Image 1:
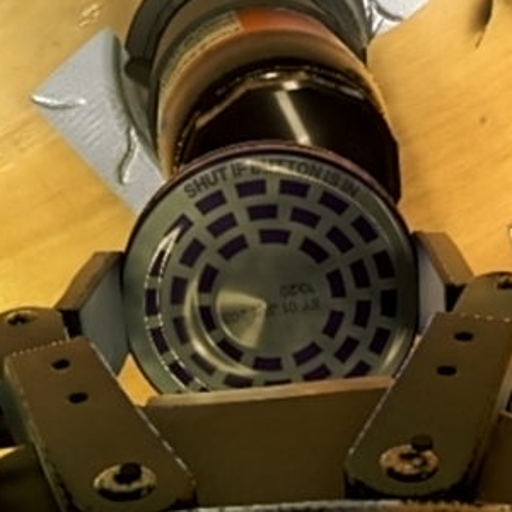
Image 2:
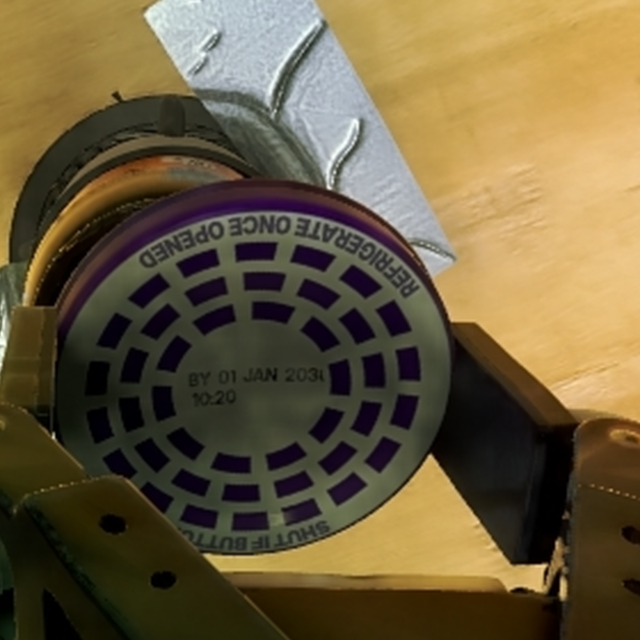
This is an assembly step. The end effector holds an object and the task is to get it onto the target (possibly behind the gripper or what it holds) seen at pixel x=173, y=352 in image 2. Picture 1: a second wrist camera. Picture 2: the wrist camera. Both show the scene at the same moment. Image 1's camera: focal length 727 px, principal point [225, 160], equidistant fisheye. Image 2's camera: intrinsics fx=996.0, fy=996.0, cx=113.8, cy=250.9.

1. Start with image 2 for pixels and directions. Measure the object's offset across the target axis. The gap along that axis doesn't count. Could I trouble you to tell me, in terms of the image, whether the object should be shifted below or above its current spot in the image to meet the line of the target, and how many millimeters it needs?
Below, 6.7 mm
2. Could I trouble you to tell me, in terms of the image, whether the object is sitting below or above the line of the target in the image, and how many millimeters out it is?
Above, 6.7 mm
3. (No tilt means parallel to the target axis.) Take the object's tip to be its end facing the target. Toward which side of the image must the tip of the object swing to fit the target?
Right
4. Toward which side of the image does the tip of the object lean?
Left
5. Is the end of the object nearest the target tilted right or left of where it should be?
left
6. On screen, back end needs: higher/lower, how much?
Higher, 16°
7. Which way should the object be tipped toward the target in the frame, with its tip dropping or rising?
dropping
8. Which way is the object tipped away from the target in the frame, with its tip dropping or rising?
rising
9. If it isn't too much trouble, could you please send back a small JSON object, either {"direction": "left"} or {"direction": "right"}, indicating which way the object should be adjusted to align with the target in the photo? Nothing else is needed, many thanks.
{"direction": "left"}
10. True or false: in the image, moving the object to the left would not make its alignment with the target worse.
True
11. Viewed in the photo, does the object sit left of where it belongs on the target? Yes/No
No
